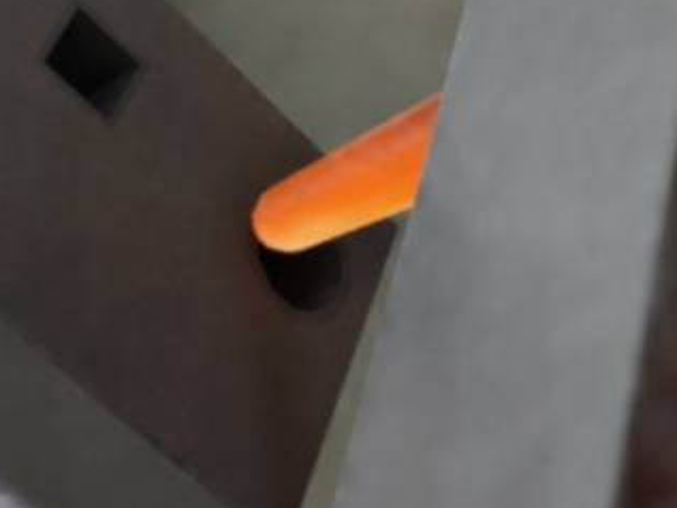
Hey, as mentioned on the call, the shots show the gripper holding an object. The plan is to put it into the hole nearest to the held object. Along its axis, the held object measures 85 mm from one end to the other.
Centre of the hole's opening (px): (300, 256)
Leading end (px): (270, 225)
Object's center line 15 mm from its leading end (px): (379, 174)
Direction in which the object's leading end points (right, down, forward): [-0.73, 0.35, 0.59]
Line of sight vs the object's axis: 49°
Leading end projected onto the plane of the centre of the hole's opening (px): (258, 231)
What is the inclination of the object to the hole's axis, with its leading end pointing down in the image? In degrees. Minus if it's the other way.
0
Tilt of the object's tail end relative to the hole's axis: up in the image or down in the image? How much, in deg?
0°
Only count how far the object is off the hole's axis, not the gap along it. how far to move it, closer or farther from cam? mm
farther, 4.2 mm
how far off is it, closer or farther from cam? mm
closer, 4.2 mm
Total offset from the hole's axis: 5.8 mm
